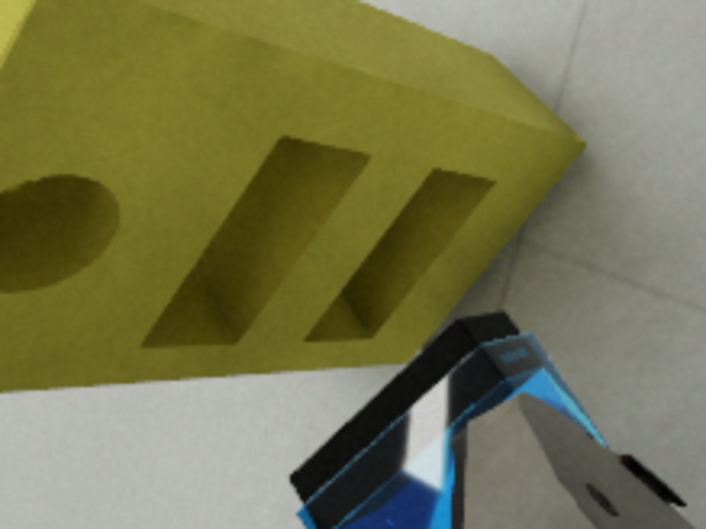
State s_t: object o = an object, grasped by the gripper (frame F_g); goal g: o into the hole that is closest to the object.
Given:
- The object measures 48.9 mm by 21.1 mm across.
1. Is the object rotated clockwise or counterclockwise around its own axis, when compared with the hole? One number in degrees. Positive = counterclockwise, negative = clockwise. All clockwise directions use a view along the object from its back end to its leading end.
-2
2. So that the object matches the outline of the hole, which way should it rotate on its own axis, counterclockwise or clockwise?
counterclockwise
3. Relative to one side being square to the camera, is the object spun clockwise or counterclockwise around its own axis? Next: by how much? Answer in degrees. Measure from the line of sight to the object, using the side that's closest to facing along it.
counterclockwise, 32°
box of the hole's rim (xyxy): [138, 135, 374, 348]
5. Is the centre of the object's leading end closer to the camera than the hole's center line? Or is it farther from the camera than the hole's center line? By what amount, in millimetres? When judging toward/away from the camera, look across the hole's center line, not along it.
farther, 13 mm
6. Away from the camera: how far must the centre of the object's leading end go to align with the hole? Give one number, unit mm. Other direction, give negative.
-13
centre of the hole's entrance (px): [256, 251]
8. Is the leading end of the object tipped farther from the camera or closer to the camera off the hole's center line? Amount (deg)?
closer, 10°
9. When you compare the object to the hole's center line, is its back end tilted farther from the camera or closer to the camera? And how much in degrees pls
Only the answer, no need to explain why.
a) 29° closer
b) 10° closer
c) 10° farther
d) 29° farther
c
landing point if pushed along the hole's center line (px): [305, 263]
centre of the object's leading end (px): [393, 391]
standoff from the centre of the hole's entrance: 33 mm
